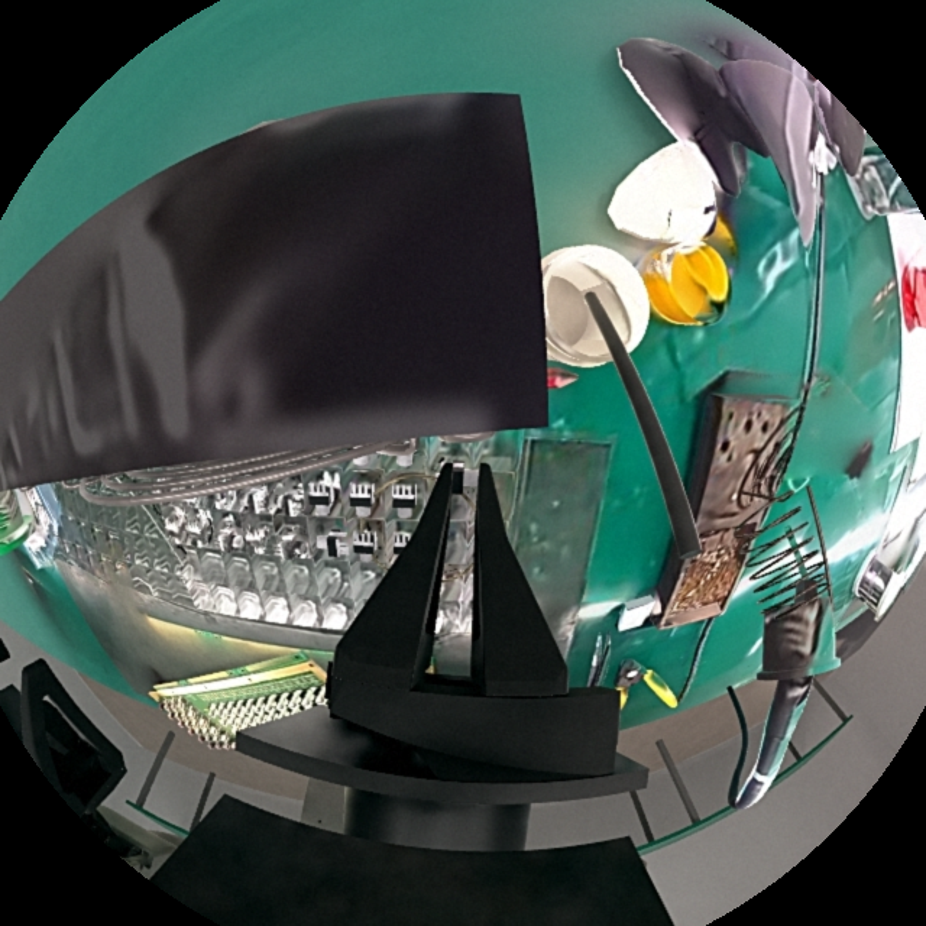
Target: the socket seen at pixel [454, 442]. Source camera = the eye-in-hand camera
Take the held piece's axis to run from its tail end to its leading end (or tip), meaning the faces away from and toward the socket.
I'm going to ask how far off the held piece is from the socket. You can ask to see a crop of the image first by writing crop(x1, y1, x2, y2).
crop(380, 380, 530, 530)
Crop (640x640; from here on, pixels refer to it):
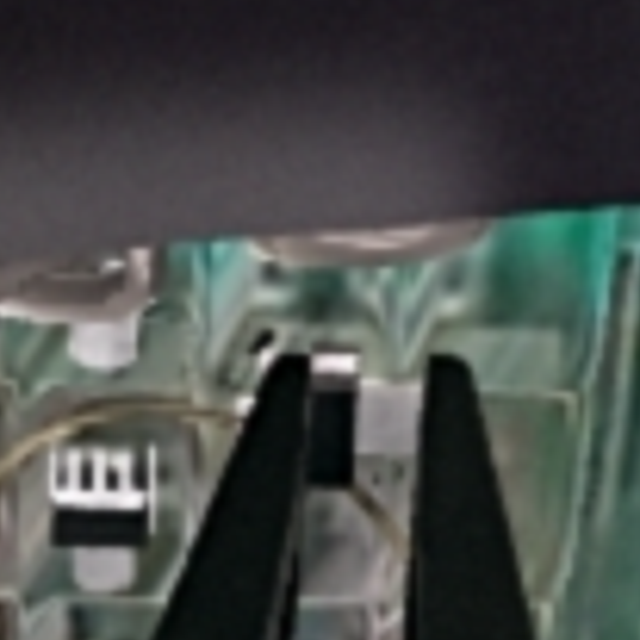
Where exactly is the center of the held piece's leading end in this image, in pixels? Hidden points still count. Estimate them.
(333, 392)
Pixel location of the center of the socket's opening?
(316, 267)
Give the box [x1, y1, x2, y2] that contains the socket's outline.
[217, 144, 418, 383]
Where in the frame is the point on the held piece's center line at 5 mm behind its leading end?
(331, 416)
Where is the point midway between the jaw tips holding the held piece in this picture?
(367, 387)
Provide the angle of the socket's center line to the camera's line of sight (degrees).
16
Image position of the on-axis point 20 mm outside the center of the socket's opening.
(325, 330)
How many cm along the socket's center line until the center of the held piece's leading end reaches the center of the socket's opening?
1.2 cm
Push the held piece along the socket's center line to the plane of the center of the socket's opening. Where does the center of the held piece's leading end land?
(327, 349)
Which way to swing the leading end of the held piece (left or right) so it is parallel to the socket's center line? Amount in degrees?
6° left
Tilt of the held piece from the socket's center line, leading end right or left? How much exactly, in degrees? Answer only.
6° right
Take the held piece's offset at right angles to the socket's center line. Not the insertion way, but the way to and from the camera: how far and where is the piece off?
9 mm too far from the camera
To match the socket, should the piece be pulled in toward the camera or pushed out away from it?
Pulled in
